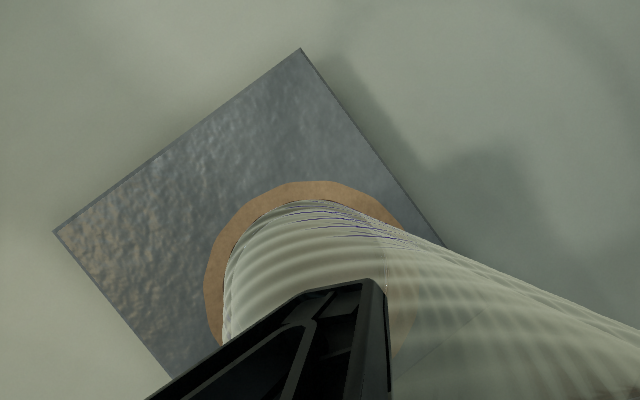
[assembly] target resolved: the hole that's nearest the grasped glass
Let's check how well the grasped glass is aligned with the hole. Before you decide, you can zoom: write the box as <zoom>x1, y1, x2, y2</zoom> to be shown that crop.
<zoom>100, 40, 460, 400</zoom>
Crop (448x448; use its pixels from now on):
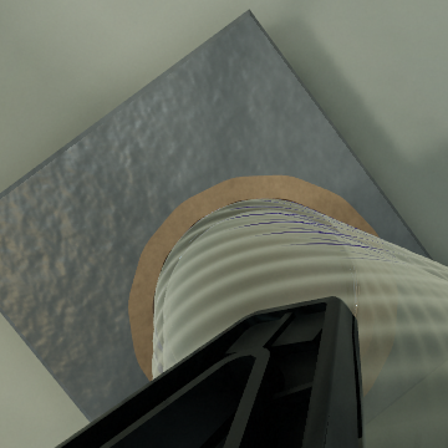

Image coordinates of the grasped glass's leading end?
[259, 300]

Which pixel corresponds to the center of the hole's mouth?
[266, 309]

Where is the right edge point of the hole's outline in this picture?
[376, 307]

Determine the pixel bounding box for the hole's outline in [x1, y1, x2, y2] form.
[154, 198, 375, 419]

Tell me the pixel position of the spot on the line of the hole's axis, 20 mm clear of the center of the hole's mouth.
[274, 324]

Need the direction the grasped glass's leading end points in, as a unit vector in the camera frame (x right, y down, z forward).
[-0.23, -0.20, 0.95]

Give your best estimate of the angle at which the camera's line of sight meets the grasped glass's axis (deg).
23.2 deg

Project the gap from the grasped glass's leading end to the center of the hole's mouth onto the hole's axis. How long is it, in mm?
Hard to tell when looking along the axis: probably 1 to 24 mm. A look from the side would help.

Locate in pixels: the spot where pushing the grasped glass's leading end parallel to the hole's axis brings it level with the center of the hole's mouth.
[257, 296]

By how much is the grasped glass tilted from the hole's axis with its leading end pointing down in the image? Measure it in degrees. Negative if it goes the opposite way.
-9.5

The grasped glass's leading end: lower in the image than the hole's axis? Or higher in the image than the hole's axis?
higher

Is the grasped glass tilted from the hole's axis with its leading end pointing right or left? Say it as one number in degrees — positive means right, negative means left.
-7.0

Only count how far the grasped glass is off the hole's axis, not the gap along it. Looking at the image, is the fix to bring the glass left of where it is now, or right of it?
The fix is to bring it right.
